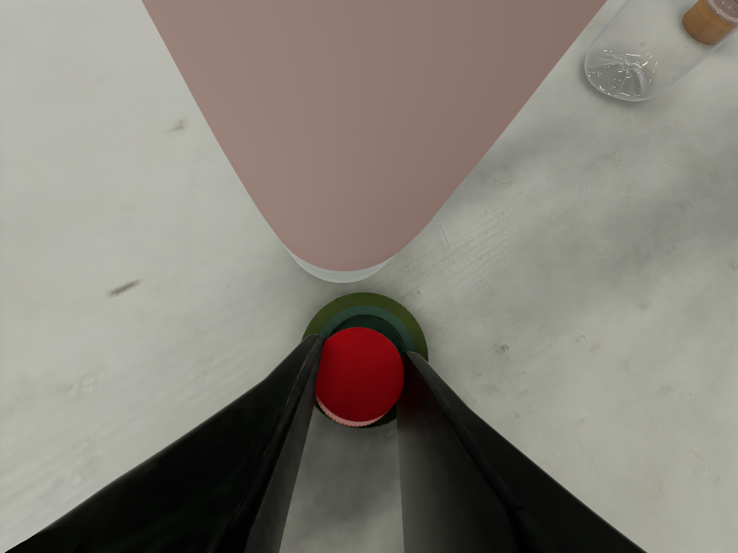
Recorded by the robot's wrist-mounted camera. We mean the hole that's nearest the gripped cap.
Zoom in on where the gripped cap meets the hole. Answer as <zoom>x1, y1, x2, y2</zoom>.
<zoom>250, 240, 490, 480</zoom>
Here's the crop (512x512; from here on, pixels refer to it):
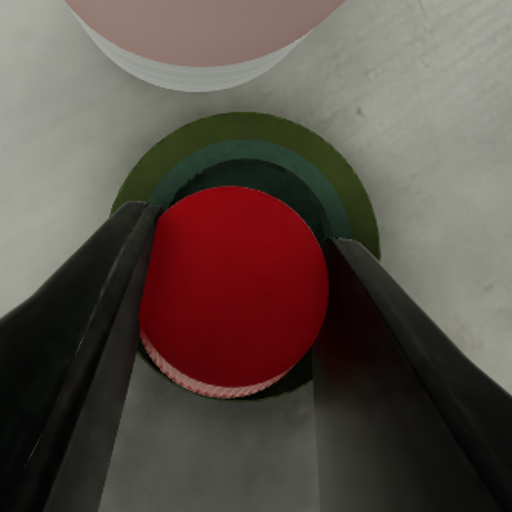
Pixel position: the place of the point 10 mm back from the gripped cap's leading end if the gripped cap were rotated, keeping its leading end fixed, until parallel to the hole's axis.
[231, 301]
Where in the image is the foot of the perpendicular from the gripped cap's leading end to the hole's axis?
[251, 250]
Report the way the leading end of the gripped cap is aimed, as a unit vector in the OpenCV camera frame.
[-0.13, 0.57, 0.81]
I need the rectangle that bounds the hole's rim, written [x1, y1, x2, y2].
[155, 158, 333, 345]
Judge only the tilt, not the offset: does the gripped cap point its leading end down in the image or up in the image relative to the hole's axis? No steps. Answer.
down
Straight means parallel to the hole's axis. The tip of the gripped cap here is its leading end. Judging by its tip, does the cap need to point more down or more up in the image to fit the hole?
up
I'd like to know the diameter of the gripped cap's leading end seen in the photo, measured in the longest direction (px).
191 px
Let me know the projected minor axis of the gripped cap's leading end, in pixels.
182 px
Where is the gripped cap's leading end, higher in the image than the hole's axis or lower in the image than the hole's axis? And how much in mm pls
lower, 7 mm
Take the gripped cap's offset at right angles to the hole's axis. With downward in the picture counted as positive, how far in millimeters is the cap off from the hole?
+7 mm
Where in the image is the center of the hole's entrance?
[246, 248]
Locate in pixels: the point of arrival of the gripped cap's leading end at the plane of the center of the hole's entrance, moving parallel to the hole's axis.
[223, 287]
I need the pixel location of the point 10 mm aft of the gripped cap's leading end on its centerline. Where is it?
[233, 277]
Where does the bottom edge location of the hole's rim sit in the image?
[245, 345]
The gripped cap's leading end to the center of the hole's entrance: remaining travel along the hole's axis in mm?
Can't tell exactly when looking along the axis: about 0 to 12 mm. A side view would settle it.
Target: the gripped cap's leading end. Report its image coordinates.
[227, 293]
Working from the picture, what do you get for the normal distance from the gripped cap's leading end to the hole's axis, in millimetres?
8 mm
